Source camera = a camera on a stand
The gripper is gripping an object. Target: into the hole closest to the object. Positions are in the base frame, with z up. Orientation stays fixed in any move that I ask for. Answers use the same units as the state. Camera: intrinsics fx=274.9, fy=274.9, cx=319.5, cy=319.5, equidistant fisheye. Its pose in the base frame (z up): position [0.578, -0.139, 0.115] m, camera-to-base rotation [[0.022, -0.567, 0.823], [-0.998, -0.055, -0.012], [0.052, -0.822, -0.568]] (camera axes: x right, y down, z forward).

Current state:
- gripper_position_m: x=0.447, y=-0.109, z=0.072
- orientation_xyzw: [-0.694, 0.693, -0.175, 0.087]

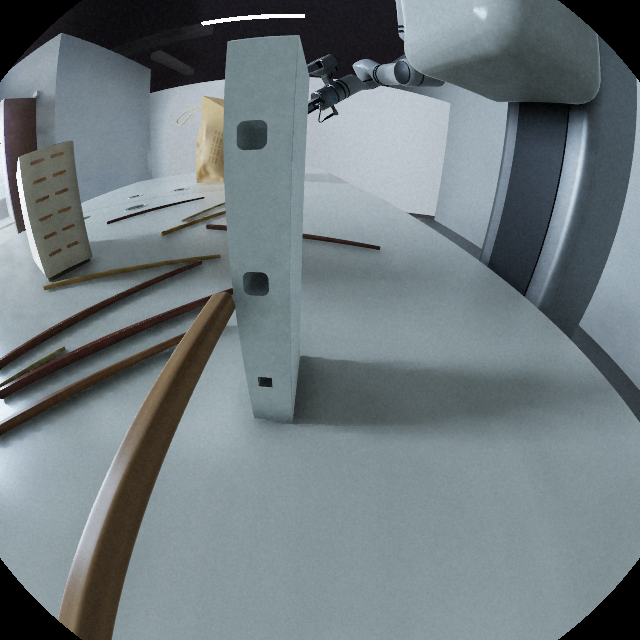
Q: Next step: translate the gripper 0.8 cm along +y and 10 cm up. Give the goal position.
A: x=0.447, y=-0.101, z=0.172
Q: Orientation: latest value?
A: [-0.694, 0.693, -0.175, 0.087]
